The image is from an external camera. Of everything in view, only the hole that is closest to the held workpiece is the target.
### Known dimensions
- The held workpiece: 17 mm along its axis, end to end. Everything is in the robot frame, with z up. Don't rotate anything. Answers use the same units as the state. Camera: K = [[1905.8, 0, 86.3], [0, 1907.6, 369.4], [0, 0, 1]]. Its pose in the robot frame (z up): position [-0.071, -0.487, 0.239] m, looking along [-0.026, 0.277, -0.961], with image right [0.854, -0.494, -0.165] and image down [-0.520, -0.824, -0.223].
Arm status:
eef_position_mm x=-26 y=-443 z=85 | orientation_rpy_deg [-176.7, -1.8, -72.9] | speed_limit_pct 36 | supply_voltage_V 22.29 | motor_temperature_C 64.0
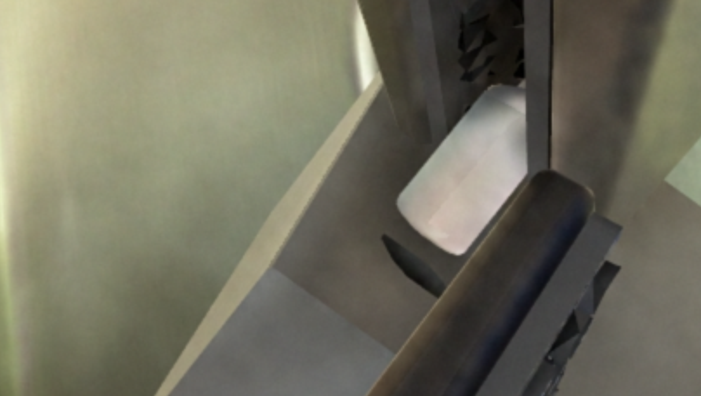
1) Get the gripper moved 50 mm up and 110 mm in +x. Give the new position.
x=84 y=-443 z=135
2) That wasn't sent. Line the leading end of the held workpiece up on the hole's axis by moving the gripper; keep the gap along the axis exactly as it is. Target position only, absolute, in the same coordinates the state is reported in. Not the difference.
x=-25 y=-444 z=84
